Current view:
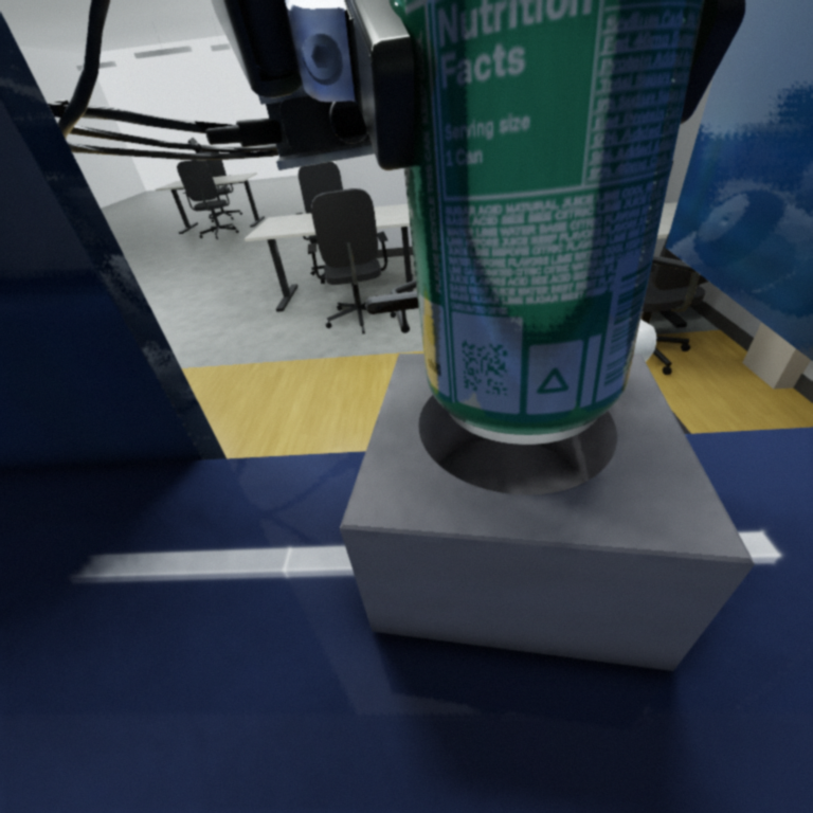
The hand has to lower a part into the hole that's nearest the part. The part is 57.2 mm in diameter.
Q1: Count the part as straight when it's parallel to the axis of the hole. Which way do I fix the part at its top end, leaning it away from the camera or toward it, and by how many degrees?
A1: Toward the camera, 4°

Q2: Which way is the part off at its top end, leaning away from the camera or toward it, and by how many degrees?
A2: Away from the camera, 4°

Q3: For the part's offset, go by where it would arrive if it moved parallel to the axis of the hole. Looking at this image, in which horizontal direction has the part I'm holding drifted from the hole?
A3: To the right.

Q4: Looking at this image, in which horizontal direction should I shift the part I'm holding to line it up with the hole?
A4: To the left.

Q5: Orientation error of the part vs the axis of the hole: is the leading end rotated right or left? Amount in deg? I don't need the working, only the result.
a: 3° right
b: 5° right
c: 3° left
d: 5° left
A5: a

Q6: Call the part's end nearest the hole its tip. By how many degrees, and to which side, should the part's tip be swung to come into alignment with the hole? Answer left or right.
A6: 3 degrees, left

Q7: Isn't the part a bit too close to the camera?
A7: No

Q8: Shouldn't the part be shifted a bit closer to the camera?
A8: Yes
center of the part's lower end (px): (520, 398)
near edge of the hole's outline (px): (505, 493)
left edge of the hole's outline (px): (421, 412)
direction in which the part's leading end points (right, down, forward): [0.12, 0.83, 0.54]
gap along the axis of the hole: 4.9 mm
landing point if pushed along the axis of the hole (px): (519, 410)
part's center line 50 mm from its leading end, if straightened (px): (536, 231)
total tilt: 5°
